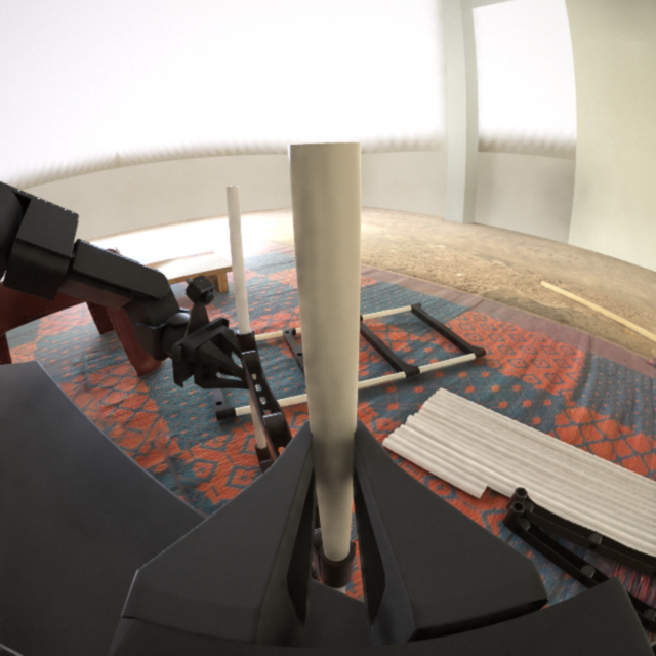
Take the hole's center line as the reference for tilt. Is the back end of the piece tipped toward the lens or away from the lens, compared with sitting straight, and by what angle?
Toward the lens, 6.9°
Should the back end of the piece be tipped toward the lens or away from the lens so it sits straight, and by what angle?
Away from the lens, 6.9°
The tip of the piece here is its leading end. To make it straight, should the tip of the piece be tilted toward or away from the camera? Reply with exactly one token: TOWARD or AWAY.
TOWARD
